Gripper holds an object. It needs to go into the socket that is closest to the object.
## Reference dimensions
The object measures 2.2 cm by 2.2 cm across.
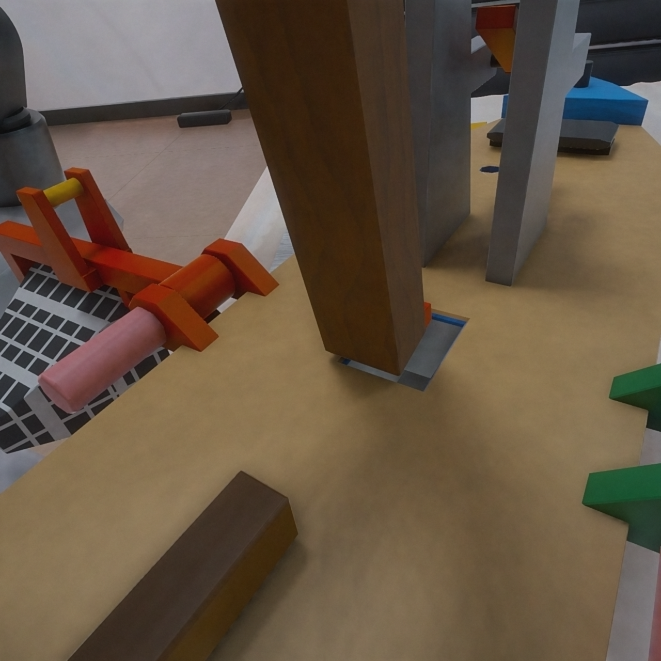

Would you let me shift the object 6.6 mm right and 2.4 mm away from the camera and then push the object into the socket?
No. Tilt the object's back end 4 degrees right and 10 degrees away from the camera, pivoting on its leading end. Then make that move, and guide it straight in.
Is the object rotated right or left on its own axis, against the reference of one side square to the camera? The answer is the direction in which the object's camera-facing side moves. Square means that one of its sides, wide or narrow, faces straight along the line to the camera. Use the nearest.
left
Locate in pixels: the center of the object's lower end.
x=381, y=336
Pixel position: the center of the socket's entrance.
x=405, y=339
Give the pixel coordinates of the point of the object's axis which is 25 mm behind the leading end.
x=369, y=266
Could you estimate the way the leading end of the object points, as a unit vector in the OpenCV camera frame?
[0.19, 0.66, 0.73]
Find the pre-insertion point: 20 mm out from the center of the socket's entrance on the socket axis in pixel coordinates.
x=405, y=278
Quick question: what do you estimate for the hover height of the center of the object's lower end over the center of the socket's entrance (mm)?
3.2
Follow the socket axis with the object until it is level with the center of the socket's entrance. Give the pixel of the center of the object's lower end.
x=381, y=345
